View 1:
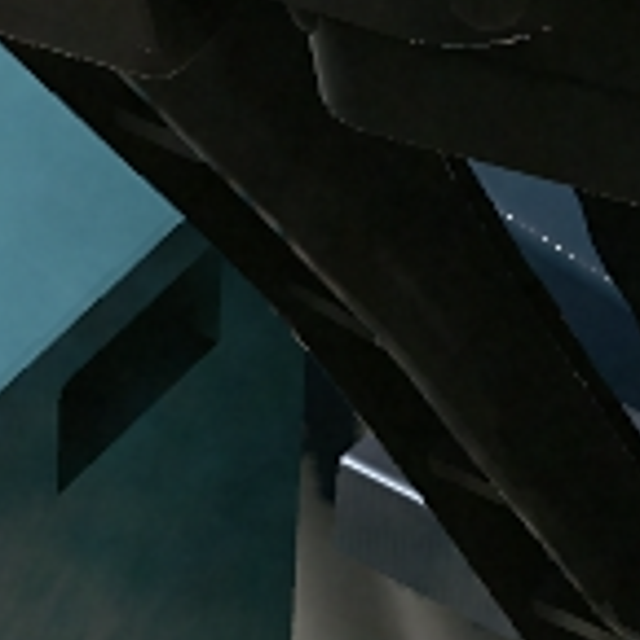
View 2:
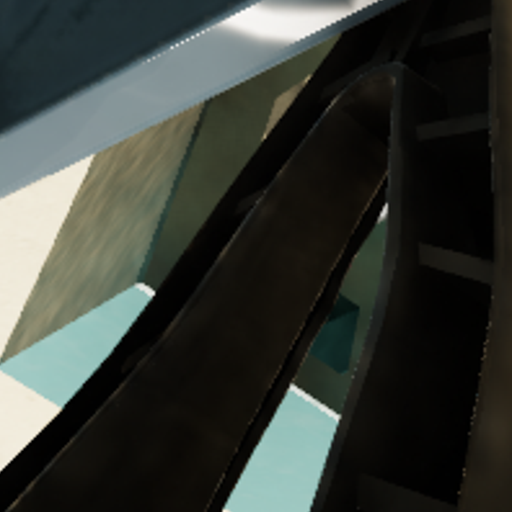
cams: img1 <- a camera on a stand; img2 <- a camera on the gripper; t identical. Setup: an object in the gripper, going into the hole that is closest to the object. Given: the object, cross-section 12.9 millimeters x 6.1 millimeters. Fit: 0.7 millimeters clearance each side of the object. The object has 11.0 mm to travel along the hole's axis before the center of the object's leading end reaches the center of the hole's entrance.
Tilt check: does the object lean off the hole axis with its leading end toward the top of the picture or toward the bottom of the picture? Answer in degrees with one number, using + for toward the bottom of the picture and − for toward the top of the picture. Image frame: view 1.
-1
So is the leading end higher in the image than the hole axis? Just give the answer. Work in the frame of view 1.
Yes
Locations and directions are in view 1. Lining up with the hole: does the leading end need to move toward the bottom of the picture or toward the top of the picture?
Down
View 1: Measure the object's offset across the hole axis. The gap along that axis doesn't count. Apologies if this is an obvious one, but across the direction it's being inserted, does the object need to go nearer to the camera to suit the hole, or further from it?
nearer
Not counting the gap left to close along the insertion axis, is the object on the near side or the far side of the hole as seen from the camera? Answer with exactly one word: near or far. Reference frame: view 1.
far
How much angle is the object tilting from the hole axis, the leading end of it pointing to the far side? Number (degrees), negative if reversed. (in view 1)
0
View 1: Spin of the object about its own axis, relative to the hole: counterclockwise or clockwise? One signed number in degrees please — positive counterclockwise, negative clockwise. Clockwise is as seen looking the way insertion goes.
-1
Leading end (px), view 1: x=407, y=437
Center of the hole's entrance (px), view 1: x=140, y=365
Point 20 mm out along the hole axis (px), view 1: x=471, y=525
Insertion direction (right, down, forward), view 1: [-0.78, -0.41, 0.48]
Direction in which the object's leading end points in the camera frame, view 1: [-0.77, -0.43, 0.48]
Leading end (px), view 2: x=321, y=165
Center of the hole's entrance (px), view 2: x=297, y=302
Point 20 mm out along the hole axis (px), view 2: x=452, y=224
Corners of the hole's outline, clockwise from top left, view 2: x=249, y=228, x=360, y=307, x=346, y=378, x=228, y=297
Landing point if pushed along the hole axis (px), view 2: x=245, y=211
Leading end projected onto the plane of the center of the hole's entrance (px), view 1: x=228, y=351
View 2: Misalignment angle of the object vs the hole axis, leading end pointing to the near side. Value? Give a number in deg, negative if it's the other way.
1
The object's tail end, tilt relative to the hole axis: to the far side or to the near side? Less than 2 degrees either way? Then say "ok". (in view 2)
ok
